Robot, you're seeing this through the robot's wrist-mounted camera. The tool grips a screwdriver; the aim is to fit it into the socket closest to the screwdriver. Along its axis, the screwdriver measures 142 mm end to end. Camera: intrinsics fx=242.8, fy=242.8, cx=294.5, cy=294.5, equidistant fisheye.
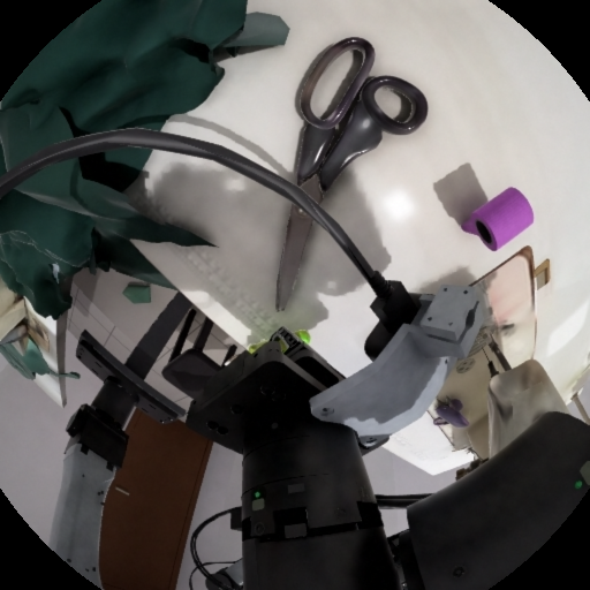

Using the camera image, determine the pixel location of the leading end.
(307,336)

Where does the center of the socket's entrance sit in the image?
(483,232)

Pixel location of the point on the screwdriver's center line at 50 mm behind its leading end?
(267,348)

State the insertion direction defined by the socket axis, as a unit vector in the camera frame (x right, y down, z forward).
[0.76, -0.50, -0.42]

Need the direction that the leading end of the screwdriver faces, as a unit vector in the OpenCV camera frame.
[0.68, -0.34, -0.65]

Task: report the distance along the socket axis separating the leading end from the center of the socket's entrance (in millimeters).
141.4 mm

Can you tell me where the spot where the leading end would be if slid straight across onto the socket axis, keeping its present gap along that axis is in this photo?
(306,340)

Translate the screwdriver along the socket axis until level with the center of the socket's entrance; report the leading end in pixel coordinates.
(479,230)

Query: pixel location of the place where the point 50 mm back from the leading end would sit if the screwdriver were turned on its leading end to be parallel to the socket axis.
(261,361)

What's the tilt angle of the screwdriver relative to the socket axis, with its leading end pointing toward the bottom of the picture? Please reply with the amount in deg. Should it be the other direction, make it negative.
9

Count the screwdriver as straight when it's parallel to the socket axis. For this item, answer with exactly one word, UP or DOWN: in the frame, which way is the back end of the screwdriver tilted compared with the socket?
UP

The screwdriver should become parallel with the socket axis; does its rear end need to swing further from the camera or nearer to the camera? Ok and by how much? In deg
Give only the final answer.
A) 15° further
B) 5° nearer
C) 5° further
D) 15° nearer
D

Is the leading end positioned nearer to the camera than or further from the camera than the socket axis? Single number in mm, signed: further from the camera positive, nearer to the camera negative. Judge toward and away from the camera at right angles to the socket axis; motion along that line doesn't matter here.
4.5

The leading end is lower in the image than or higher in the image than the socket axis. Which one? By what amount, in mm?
Higher, 2.5 mm
